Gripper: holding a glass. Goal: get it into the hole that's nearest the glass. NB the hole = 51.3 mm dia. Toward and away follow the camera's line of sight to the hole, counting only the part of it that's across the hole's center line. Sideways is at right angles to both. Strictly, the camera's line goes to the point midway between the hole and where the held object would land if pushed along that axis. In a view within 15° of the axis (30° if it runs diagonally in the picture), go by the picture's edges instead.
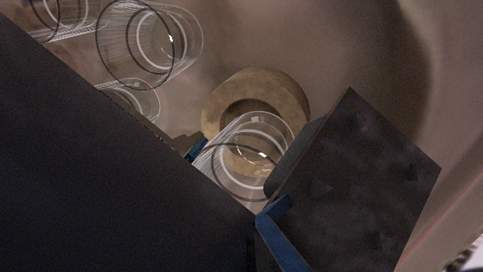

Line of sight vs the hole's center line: 27°
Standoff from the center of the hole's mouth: 16 mm
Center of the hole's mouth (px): (251, 131)
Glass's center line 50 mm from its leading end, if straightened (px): (241, 182)
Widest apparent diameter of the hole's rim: 68 px
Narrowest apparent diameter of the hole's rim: 61 px
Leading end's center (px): (261, 142)

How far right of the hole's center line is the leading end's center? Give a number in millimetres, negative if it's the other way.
10

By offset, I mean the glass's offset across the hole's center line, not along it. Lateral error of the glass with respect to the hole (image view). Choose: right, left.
Right
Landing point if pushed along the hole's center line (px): (265, 132)

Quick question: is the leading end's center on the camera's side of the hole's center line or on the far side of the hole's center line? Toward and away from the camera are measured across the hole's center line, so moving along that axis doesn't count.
Camera's side

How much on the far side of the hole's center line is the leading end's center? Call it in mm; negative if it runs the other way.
-4
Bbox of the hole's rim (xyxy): [219, 98, 286, 161]
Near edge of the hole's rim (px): (266, 102)
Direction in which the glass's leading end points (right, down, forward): [0.27, -0.41, 0.87]
